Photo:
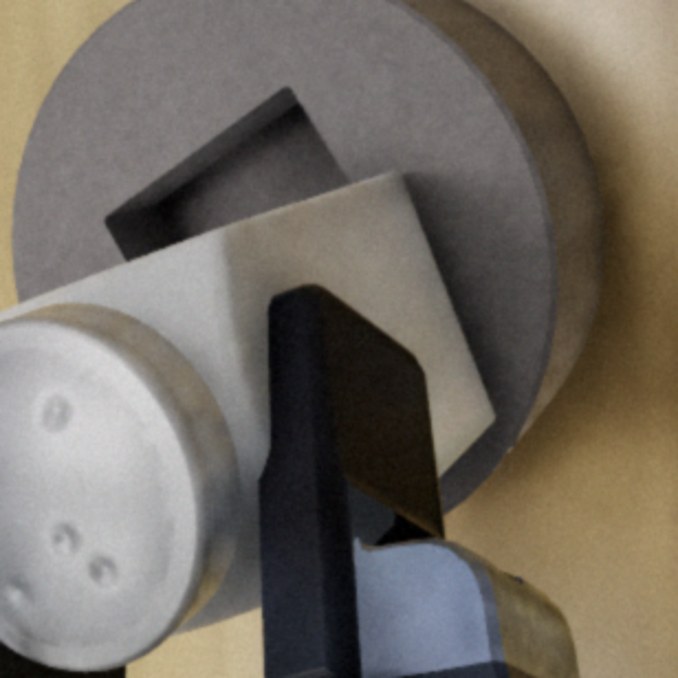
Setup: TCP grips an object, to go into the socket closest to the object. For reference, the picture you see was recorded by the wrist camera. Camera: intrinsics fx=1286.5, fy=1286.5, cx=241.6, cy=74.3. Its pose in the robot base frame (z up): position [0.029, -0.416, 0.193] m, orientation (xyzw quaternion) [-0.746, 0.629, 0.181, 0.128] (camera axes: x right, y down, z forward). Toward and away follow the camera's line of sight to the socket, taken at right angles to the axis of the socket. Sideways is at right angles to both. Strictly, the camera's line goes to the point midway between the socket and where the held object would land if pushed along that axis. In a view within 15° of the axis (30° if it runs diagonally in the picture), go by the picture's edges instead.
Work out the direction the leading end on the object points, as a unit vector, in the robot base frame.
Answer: [0.01, -0.02, -1.00]
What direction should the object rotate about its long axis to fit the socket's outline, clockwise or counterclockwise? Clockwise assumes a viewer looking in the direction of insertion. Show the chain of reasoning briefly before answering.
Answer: Across its leading end, its midline runs from (289, 211) to (380, 452)
Matched to the socket, that would run from (269, 221) to (402, 443)
So it's rolled about 12° clockwise
=> counterclockwise
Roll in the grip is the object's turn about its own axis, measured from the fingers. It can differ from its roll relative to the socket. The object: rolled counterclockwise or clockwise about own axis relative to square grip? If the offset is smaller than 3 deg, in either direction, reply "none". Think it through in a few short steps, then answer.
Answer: Across its leading end, its midline runs from (289, 211) to (380, 452)
Square in the fingers, that would run from (286, 212) to (383, 451)
So it's rolled about 2° clockwise
=> none
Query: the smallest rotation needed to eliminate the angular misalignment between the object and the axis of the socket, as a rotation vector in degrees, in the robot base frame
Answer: [1, 1, 0]
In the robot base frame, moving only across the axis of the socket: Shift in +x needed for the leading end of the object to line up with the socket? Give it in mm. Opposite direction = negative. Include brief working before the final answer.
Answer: Move down in the image ≈ -12.8 mm, along [-0.79, -0.61, 0.00]
Move away from the camera ≈ 6.4 mm, along [-0.61, 0.79, 0.00]
x: -12.8 × -0.79 + 6.4 × -0.61 = 6.2 mm
=> +6.2
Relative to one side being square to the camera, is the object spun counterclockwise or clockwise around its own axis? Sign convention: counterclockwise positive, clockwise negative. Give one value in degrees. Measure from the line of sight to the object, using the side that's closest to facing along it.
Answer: -10
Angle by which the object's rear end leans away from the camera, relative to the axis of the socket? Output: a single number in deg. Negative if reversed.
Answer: +1
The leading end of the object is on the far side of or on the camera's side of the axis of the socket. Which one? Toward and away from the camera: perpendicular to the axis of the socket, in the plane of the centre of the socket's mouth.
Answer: camera's side
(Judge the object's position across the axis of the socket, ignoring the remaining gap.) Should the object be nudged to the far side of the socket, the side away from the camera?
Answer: Yes
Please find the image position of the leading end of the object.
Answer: (334, 330)
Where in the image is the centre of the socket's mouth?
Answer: (255, 261)
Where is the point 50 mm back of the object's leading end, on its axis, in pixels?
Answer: (138, 444)
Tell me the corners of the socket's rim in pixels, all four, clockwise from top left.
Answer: (102, 219), (288, 84), (428, 310), (224, 433)
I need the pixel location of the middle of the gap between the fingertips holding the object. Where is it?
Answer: (191, 375)
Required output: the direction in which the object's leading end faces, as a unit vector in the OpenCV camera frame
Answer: [0.45, -0.05, 0.89]
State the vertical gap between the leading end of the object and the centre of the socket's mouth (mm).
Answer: 0.4 mm
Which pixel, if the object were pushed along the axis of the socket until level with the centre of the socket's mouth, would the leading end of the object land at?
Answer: (335, 329)
